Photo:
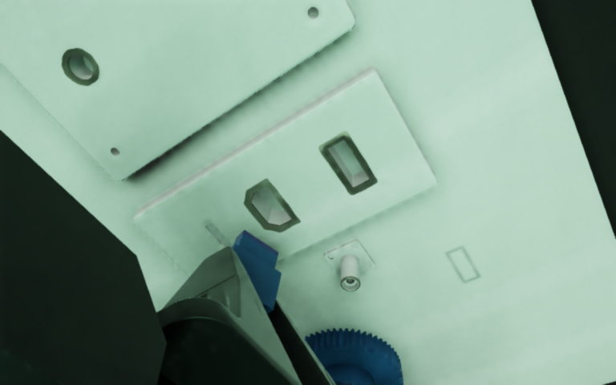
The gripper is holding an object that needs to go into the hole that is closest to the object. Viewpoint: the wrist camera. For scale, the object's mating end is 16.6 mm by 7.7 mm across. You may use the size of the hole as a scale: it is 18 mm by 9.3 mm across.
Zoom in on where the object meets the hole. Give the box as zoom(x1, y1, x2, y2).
zoom(200, 200, 350, 350)
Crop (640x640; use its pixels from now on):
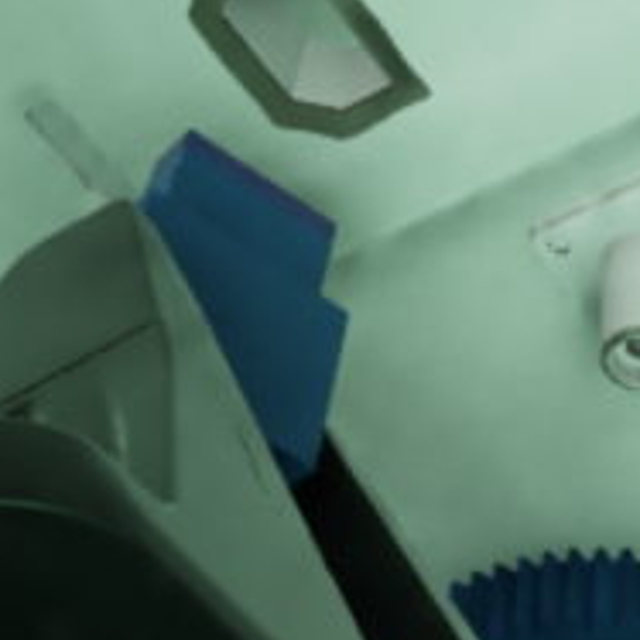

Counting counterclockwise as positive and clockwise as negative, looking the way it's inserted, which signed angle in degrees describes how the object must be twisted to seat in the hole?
-18.3°

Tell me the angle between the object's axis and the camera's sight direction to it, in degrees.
46.7 degrees

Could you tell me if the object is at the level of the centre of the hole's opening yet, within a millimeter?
No

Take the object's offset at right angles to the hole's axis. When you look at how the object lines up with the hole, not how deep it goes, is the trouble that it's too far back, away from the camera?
Yes

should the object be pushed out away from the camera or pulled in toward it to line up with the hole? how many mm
pulled in toward the camera, 10 mm

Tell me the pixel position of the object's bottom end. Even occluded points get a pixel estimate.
(241, 198)

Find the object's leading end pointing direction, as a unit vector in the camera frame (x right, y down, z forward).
[0.12, -0.60, 0.79]

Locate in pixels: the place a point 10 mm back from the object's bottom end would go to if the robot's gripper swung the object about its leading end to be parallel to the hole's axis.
(220, 270)

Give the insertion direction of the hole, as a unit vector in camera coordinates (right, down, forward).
[0.07, -0.50, 0.86]

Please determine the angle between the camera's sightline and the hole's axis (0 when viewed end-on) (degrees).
34.0 degrees

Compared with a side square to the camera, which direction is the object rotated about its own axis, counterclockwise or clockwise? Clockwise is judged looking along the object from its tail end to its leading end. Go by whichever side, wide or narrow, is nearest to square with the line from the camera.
Clockwise

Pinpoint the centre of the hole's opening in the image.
(295, 37)

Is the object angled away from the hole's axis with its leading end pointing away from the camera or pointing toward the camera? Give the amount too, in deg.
Toward, 7.2 degrees

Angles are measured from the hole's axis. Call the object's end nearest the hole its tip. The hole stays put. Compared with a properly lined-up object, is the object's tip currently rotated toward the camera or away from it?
The tip is rotated 7.2° toward the camera.

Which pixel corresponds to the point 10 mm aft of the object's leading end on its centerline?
(216, 279)

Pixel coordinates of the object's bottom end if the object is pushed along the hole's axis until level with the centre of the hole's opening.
(264, 121)
